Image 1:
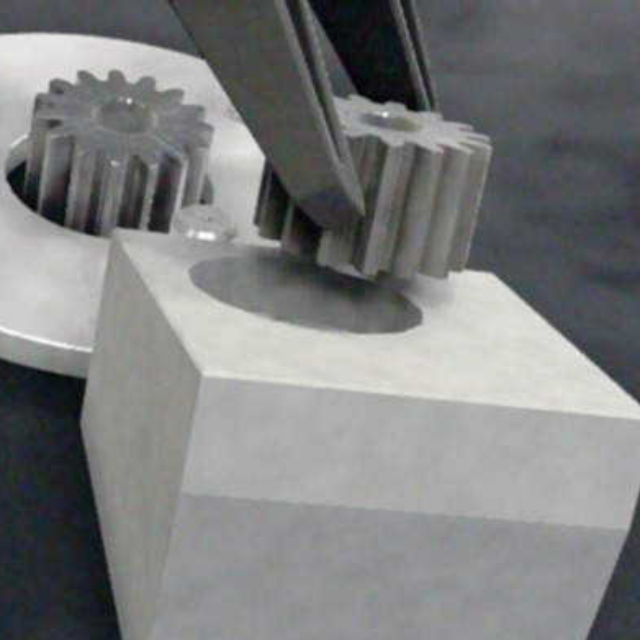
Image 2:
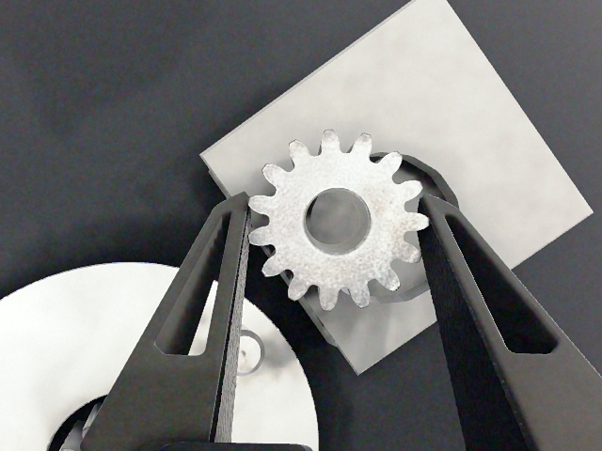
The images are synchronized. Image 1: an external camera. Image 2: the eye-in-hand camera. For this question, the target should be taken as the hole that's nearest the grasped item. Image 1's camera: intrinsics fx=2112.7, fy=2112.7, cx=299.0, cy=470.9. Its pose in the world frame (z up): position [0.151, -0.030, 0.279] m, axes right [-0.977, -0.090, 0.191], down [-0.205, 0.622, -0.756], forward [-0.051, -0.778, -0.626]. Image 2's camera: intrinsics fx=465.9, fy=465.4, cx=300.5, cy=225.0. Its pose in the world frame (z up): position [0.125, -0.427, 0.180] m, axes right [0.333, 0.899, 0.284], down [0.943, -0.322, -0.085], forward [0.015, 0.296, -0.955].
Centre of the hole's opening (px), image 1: x=306, y=294
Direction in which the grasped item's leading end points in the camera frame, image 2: [0.01, -0.04, 1.00]
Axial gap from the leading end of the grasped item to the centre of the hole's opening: 0.8 cm
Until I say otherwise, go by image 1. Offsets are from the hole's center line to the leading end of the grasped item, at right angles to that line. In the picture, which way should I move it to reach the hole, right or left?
left
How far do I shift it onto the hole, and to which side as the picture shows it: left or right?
8 mm to the left
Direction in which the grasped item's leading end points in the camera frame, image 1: [-0.19, 0.92, 0.35]
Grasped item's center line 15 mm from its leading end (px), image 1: x=374, y=171
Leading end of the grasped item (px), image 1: x=358, y=245
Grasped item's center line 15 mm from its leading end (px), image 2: x=334, y=219
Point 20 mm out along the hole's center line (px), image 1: x=326, y=192
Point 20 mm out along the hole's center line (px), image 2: x=398, y=232
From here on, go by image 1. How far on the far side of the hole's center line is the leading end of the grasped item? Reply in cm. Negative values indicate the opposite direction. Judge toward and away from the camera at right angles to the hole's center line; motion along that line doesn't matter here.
1.5
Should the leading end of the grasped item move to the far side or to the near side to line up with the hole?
Near side
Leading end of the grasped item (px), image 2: x=331, y=218
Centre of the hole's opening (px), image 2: x=386, y=228
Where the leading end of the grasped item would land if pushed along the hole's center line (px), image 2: x=330, y=217
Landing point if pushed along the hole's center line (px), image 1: x=351, y=282
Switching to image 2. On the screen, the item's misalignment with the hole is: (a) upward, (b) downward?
(a) upward
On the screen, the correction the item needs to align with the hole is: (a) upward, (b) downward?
(b) downward
